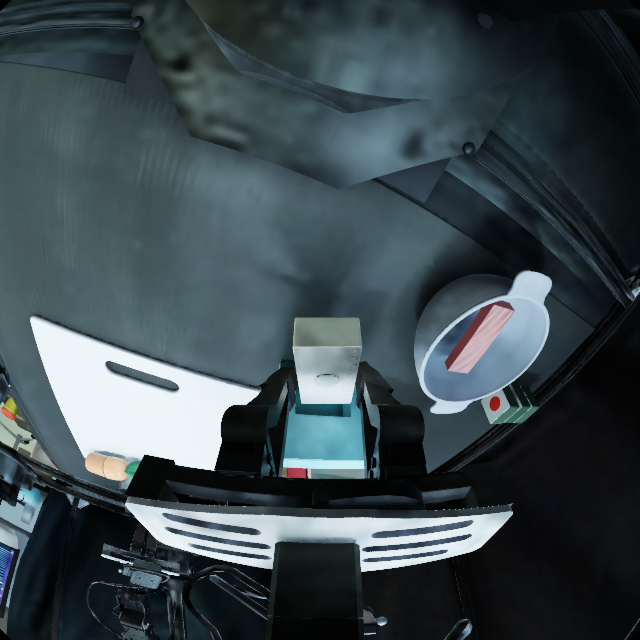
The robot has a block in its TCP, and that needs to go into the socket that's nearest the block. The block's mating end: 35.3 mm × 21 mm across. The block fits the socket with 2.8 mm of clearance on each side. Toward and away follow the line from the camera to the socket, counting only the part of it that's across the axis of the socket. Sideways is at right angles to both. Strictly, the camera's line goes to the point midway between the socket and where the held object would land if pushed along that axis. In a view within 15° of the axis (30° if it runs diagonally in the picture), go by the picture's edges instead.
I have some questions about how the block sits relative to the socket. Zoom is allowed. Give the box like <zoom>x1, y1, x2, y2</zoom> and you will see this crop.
<zoom>280, 330, 410, 460</zoom>
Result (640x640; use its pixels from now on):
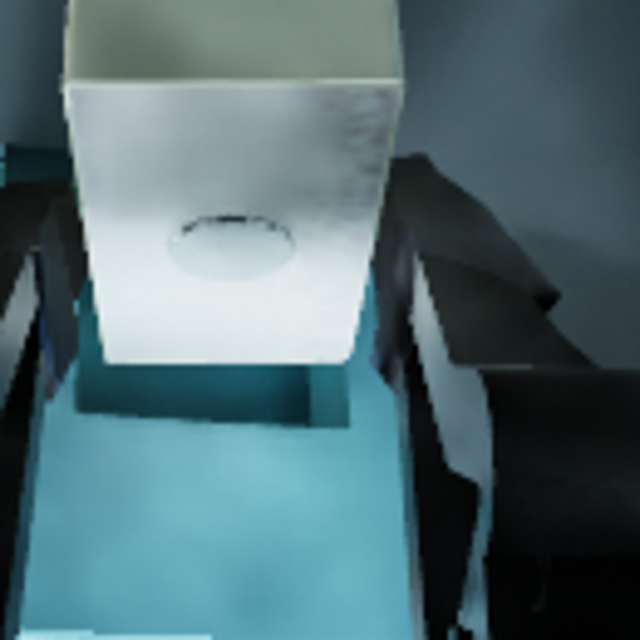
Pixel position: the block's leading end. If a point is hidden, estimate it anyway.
(226, 301)
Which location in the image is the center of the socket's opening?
(213, 340)
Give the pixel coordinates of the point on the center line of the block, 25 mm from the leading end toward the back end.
(229, 214)
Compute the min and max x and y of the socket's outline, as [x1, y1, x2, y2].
[74, 250, 350, 429]
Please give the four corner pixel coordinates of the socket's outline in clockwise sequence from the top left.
(79, 250), (339, 271), (350, 429), (74, 413)
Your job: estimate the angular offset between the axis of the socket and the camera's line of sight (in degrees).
28
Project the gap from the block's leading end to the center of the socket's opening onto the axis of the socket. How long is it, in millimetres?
6.7 mm
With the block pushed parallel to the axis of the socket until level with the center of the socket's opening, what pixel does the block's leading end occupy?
(216, 320)
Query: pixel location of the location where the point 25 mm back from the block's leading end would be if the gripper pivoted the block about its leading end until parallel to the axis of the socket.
(268, 219)
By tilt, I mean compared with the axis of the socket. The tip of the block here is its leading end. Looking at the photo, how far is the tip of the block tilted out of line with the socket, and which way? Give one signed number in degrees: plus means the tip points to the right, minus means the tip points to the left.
11°
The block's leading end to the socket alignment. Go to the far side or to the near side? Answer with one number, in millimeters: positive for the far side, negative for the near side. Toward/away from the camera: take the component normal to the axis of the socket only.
-3.3
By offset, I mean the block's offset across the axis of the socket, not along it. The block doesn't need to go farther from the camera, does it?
No, it doesn't.
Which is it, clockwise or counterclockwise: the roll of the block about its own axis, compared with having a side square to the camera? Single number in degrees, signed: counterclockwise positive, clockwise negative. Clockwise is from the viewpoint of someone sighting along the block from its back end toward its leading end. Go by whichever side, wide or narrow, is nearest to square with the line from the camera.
2
